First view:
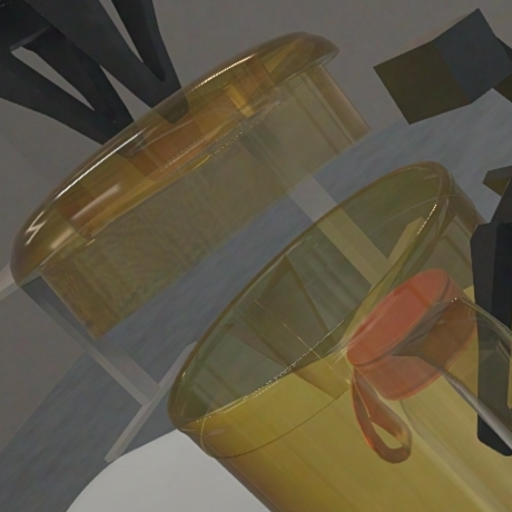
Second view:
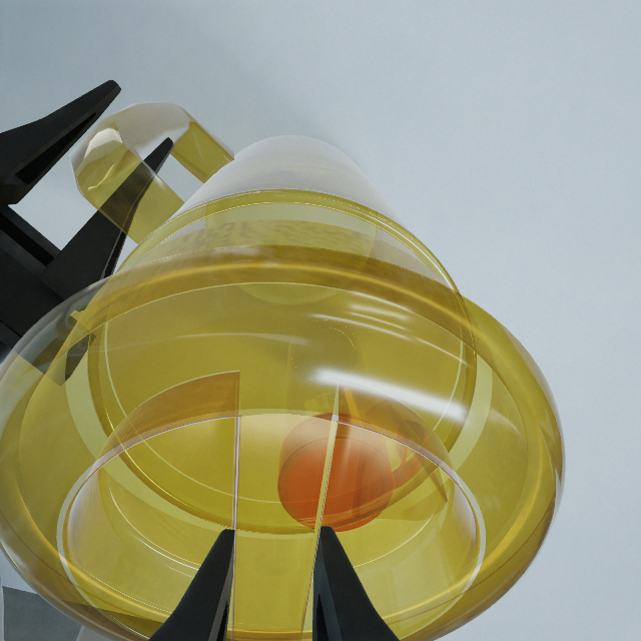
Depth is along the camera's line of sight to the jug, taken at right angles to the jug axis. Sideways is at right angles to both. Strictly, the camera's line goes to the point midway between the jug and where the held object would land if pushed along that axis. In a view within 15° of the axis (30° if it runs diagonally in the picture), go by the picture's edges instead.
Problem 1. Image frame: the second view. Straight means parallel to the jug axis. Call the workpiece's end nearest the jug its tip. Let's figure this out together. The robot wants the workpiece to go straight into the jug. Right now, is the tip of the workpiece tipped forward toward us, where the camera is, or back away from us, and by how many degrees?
Forward toward us, 11.1 degrees.
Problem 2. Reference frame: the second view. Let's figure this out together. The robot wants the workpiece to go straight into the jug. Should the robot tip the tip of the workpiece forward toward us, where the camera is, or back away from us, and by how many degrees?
Back away from us, 11.1 degrees.
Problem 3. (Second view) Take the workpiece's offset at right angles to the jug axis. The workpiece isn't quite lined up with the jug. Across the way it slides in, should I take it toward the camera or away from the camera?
away
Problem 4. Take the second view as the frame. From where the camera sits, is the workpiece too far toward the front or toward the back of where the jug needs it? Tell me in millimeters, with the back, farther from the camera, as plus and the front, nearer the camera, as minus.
-12.1 mm
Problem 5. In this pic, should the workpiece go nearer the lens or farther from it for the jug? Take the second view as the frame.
Farther
